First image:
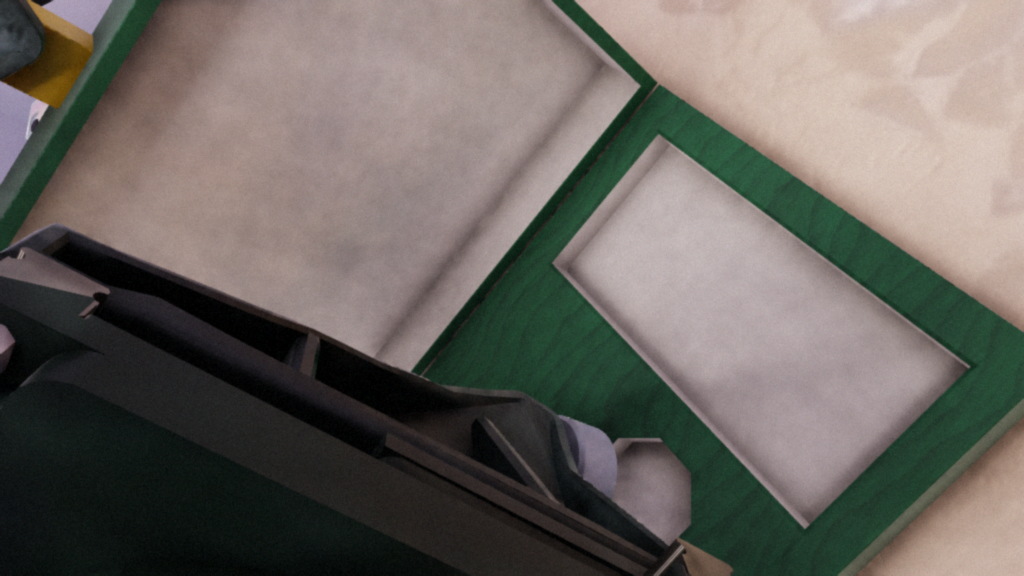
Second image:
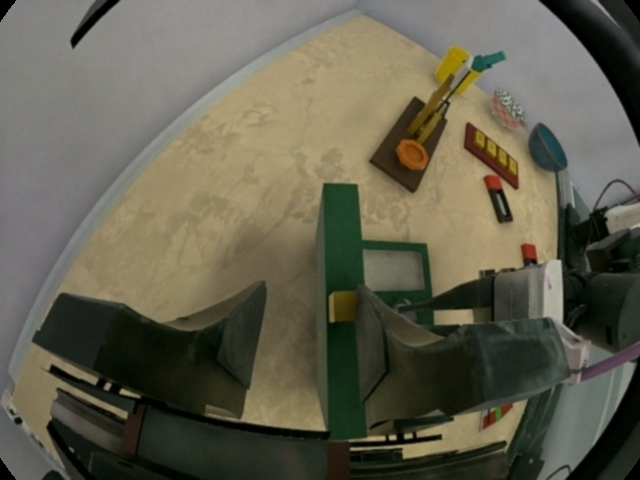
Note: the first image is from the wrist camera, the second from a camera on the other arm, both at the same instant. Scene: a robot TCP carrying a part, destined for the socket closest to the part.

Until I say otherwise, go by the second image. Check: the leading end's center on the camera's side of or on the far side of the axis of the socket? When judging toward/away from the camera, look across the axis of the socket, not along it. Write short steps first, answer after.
The second image: leading end at [403, 315], socket at [404, 311]
The first image: leading end at [581, 478], socket at [635, 495]
Let g be the gap along the axis, d the offset away from the second image's camera, and s the offset downward in the second image
s ≈ 3.8 mm
In the second image it looks -1.5 mm out along the axis: 0.51 g + 0.86 d - 0.01 s = -1.5
In the first image it looks 13.5 mm out along the axis: 0.46 g - 0.69 d + 0.55 s = 13.5
Solving: g = 11.8 mm, d = -8.7 mm
Answer: camera's side
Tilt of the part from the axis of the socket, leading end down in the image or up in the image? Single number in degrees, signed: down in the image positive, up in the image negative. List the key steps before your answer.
Leading end at [403, 315]
20 mm back along its center line: [407, 316]
If it were straight, that would be at [412, 314]
The difference has a component of 1.4 px down in the image
At about 0.94 px/mm, that's 1.4 / 0.94 = 1.5 mm
Its rear end leans asin(1.5 / 20) = 4° that way, so its leading end points up in the image
Answer: -4
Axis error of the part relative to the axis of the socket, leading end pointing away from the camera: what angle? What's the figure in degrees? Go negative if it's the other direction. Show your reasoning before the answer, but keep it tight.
If it were straight, the part would be seen about 31° from end-on
It's seen about 14° from end-on
Its rear end leans 31 - 14 = 17° towards the camera, so its leading end points away from the camera
Answer: 17
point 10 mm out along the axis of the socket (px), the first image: [616, 493]
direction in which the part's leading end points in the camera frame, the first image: [0.77, 0.36, 0.53]
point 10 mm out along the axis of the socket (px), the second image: [408, 311]
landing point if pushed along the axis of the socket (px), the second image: [398, 315]
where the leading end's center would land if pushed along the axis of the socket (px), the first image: [605, 482]
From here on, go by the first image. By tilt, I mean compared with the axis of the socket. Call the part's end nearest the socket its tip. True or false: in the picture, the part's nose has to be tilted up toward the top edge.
True
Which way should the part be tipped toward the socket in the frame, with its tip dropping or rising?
rising
